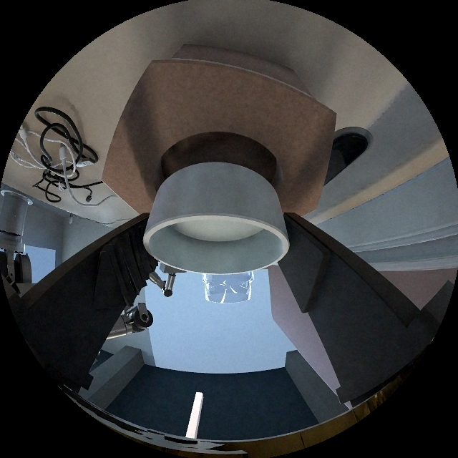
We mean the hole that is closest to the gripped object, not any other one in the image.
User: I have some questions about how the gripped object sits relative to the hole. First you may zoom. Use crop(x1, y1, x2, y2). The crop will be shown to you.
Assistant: crop(110, 40, 330, 260)
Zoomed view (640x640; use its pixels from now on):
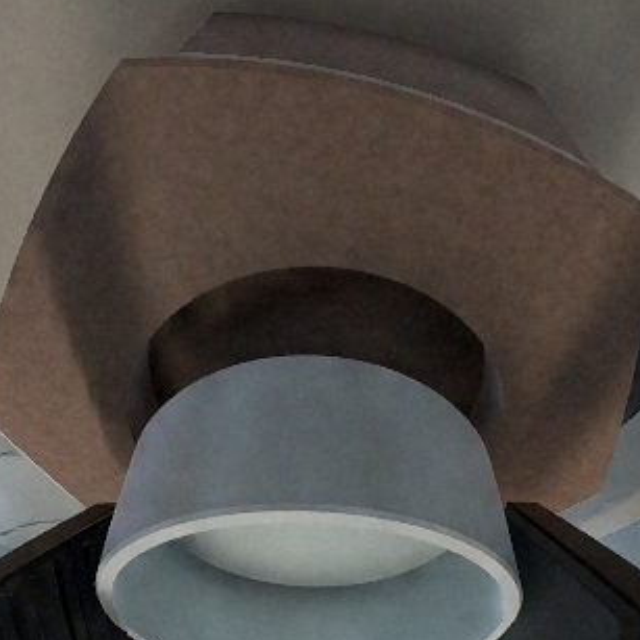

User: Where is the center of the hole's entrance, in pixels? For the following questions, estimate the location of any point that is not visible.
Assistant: (314, 439)

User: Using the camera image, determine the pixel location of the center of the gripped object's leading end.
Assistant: (311, 497)

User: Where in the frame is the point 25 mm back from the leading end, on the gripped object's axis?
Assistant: (306, 619)

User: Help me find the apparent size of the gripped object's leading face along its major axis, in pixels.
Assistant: 353 px

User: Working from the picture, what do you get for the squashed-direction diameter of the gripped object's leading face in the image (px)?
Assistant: 227 px

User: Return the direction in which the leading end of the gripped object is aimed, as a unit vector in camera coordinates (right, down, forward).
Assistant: [-0.01, -0.86, 0.51]

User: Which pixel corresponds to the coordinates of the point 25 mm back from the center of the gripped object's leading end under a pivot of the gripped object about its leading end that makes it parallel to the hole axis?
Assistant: (309, 620)

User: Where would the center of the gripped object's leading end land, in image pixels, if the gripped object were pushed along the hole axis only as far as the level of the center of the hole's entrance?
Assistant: (311, 465)

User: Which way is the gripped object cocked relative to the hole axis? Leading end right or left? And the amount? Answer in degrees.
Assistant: Right, 1°

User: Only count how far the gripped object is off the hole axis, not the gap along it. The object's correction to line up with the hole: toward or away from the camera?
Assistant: Toward

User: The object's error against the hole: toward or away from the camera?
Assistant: Away
